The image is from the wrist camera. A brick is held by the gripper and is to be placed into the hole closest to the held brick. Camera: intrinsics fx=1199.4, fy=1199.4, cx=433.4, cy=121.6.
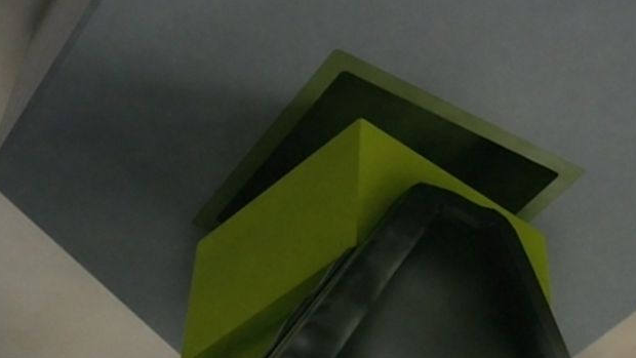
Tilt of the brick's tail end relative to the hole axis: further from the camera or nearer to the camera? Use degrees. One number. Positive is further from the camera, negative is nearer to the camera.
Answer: 1

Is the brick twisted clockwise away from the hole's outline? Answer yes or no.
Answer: Yes

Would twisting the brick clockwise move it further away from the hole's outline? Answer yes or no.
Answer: Yes

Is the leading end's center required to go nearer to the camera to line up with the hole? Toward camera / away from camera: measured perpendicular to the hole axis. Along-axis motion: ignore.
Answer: yes

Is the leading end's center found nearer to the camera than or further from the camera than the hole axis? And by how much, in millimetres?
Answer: 2.8 mm further

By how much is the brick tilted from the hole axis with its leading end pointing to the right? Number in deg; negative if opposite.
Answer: 0

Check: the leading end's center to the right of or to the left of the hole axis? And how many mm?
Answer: 1.6 mm left

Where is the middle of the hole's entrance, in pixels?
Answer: [384, 197]

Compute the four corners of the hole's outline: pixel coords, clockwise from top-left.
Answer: [343, 69], [560, 174], [418, 301], [214, 220]

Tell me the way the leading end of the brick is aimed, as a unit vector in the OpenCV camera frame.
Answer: [-0.02, -0.72, 0.70]

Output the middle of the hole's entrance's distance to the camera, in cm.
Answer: 15.6 cm

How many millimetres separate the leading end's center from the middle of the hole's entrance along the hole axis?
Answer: 4.5 mm

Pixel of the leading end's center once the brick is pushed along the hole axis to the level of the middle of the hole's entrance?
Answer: [371, 211]

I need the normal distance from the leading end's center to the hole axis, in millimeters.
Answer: 3.2
